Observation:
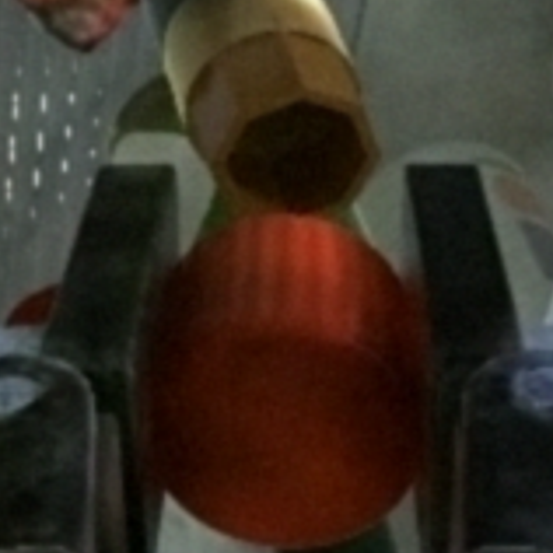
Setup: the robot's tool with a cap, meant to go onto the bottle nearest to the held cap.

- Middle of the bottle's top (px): [295, 162]
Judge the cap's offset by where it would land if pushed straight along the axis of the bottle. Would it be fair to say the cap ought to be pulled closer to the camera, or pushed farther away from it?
pushed
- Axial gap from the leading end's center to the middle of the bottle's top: 28 mm
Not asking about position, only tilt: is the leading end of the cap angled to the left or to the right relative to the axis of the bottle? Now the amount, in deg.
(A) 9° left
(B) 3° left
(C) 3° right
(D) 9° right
D
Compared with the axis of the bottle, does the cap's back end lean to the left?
Yes
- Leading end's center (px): [286, 321]
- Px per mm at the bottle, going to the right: 9.3
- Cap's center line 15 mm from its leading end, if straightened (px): [323, 438]
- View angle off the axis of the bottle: 38°
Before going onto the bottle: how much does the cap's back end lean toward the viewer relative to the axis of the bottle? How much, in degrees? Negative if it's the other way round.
13
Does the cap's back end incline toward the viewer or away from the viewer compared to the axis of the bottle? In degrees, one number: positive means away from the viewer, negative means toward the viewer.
-13
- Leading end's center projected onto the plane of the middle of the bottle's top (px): [230, 150]
